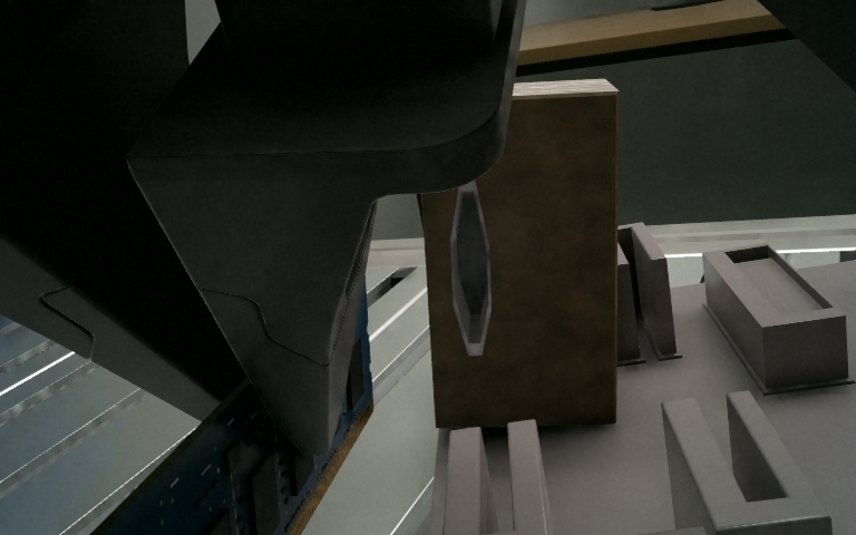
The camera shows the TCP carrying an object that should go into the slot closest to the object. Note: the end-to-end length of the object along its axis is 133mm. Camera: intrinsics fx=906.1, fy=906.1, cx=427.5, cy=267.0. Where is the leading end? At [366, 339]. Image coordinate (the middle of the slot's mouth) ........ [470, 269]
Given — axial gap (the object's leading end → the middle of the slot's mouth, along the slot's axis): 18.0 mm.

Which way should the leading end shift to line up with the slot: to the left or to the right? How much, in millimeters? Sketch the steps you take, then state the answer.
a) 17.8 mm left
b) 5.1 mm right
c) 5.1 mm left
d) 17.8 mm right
Leading end at [366, 339], slot at [470, 269]
Gap along the axis ≈ 18.0 mm
Pushed straight in, it lands at [376, 307]
Its miss has a component of 84.2 px to the left
Scale that way ≈ 4.74 px/mm
Offset = 84.2 / 4.74 = 17.8 mm
Final answer: d
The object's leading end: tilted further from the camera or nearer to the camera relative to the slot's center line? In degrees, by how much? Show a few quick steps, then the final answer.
Leading end at [366, 339]
50 mm back along its center line: [277, 458]
If it were straight, that would be at [321, 473]
The difference has a component of 4.0 px nearer to the camera
At about 6.16 px/mm, that's 4.0 / 6.16 = 0.6 mm
Its tail end leans asin(0.6 / 50) = 1° that way, so its leading end points further from the camera
Final answer: further, 1 degree
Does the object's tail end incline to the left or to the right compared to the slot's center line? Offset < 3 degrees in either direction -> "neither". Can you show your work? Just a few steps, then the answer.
Leading end at [366, 339]
50 mm back along its center line: [277, 458]
If it were straight, that would be at [321, 473]
The difference has a component of 46.3 px to the left
At about 7.04 px/mm, that's 46.3 / 7.04 = 6.6 mm
Its tail end leans asin(6.6 / 50) = 8° that way, so its leading end points to the right
Final answer: left
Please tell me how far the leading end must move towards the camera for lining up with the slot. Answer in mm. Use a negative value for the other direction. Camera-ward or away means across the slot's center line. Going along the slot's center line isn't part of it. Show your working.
Leading end at [366, 339], slot at [470, 269]
Gap along the axis ≈ 18.0 mm
Pushed straight in, it lands at [376, 307]
Its miss has a component of 55.9 px further from the camera
Scale that way ≈ 4.47 px/mm
Offset = 55.9 / 4.47 = 12.5 mm
Final answer: 12.5
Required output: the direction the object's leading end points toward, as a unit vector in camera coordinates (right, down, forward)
[0.19, -0.26, 0.95]
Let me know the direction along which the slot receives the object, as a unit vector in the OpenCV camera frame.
[0.06, -0.31, 0.95]
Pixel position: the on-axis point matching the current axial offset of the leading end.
[469, 298]
